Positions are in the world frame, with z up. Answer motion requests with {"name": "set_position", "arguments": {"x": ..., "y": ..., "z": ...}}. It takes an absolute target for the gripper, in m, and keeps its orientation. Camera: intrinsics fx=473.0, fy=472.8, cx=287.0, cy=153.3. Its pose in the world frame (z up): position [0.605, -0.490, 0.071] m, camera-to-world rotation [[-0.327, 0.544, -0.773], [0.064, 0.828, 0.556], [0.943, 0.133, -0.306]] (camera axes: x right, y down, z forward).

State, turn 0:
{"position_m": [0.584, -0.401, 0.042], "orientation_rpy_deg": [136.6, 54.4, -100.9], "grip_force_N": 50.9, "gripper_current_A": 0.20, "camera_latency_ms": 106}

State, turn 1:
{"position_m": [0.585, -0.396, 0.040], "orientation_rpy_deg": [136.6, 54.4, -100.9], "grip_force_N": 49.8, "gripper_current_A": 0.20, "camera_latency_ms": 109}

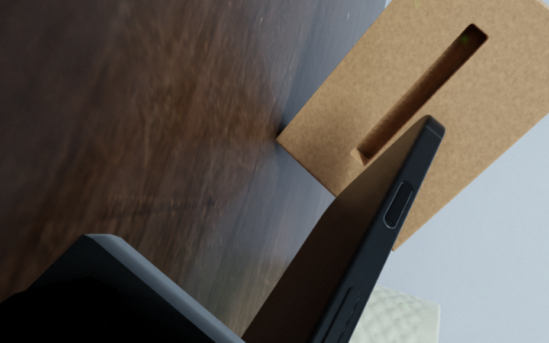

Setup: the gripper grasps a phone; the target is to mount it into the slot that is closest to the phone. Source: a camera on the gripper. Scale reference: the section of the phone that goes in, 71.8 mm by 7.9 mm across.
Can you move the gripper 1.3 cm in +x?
{"name": "set_position", "arguments": {"x": 0.598, "y": -0.396, "z": 0.040}}

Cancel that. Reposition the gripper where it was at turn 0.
{"name": "set_position", "arguments": {"x": 0.584, "y": -0.401, "z": 0.042}}

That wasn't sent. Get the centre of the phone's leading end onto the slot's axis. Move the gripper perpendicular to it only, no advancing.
{"name": "set_position", "arguments": {"x": 0.577, "y": -0.419, "z": 0.047}}
